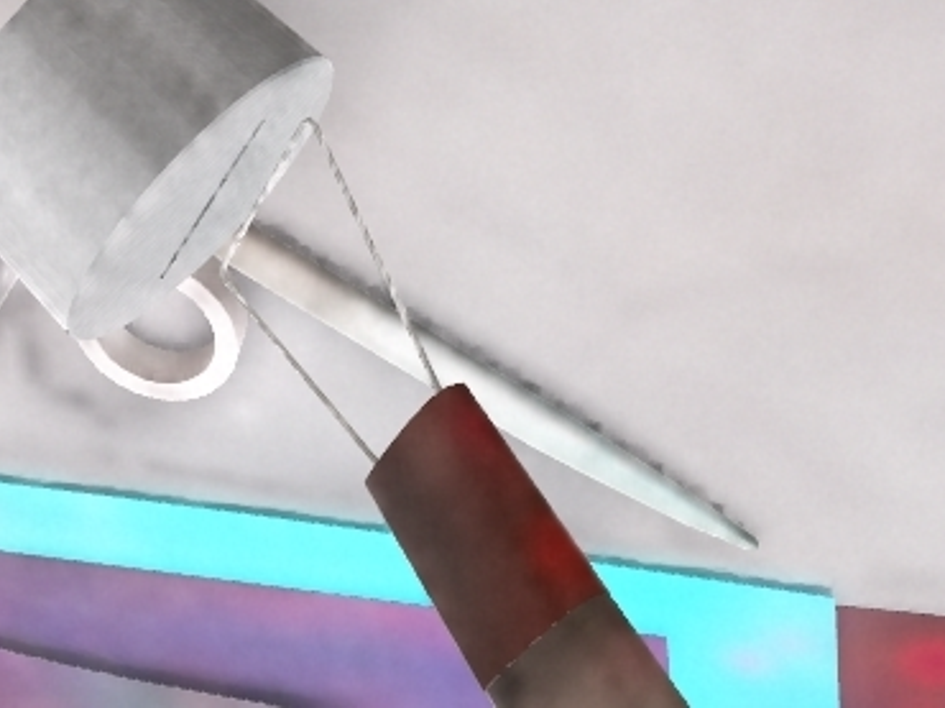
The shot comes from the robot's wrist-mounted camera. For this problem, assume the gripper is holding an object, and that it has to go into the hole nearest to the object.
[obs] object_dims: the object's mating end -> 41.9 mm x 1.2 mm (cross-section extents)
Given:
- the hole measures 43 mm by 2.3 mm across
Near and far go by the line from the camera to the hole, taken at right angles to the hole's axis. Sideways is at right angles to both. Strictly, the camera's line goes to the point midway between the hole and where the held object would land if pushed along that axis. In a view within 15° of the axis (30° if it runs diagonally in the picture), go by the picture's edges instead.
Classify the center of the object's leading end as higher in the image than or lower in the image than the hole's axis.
higher
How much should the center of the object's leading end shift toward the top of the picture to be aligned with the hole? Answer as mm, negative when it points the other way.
-7.6
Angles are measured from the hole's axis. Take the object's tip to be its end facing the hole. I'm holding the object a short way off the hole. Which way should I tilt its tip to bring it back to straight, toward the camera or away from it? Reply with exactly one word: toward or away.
toward
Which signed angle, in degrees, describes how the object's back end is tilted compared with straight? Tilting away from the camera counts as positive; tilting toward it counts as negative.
-19°
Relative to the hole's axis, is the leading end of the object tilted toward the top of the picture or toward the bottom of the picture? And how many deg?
up, 13°
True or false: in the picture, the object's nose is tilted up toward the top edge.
True
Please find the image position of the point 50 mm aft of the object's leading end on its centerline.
(420, 445)
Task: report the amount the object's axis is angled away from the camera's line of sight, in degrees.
60°
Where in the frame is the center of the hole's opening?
(209, 203)
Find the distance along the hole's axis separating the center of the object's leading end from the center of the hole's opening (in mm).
6.1 mm
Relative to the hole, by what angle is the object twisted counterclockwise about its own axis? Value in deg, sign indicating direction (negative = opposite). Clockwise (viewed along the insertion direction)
5
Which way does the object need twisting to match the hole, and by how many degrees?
Clockwise, 5°
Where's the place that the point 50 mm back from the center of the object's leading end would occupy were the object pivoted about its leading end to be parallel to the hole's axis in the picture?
(487, 407)
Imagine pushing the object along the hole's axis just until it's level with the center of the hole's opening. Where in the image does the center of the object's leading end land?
(235, 171)
